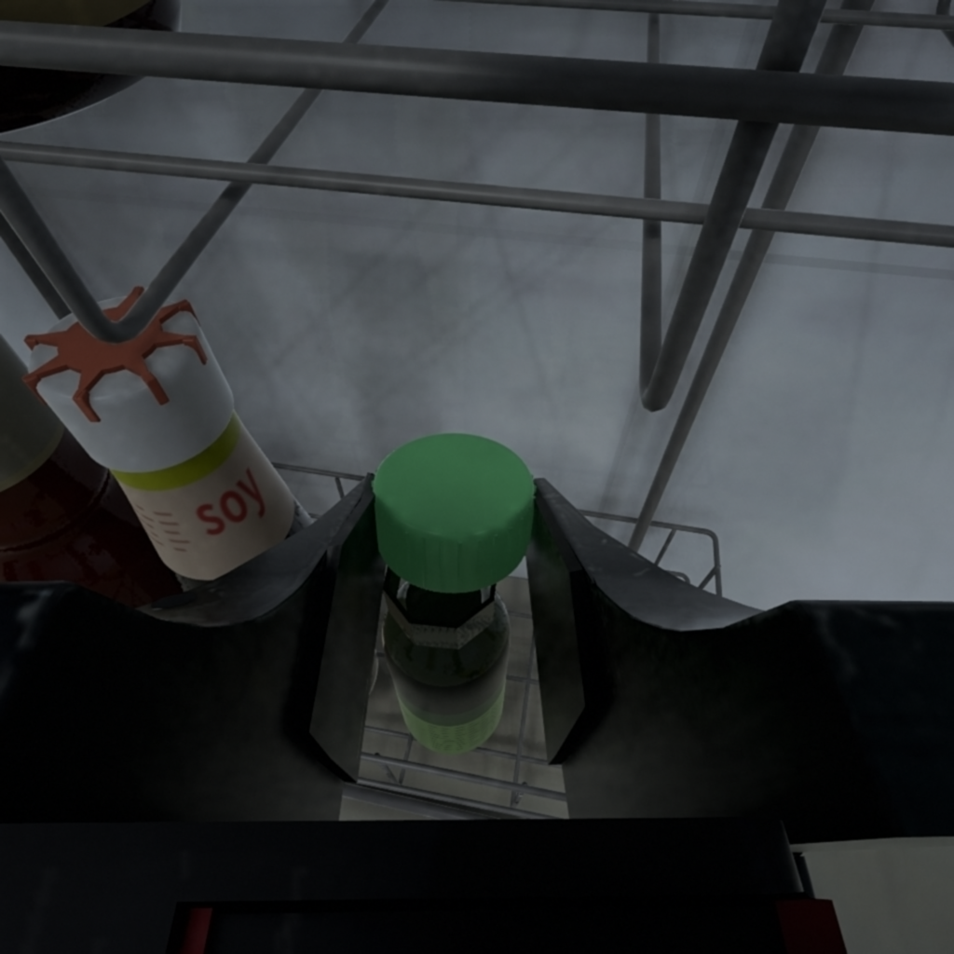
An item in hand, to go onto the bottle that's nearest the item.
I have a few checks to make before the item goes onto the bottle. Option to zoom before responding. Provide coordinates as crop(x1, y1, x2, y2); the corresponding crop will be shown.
crop(290, 460, 580, 750)
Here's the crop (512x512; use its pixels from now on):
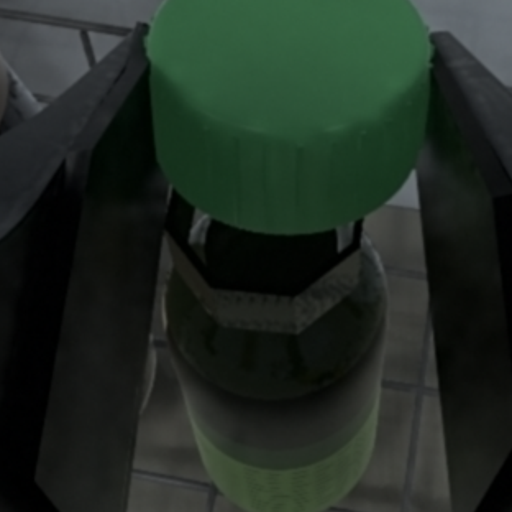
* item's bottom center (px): (288, 130)
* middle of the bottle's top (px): (268, 199)
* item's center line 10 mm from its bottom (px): (288, 76)
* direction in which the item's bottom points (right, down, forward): [-0.03, 0.77, 0.64]
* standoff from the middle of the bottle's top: 16 mm
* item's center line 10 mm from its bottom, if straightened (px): (285, 90)

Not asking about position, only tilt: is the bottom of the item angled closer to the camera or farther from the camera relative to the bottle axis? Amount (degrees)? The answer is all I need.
13.3° closer

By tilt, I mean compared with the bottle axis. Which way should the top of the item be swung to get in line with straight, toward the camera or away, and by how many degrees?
Toward the camera, 13.3°

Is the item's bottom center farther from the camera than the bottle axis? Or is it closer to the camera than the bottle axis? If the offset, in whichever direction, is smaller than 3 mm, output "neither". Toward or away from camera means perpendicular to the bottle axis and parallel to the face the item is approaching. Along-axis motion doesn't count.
neither

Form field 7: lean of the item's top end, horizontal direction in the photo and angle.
Right, 3.5°

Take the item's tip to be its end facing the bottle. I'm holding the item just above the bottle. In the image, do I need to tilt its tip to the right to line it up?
Yes

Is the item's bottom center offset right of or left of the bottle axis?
right
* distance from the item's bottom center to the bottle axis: 4 mm
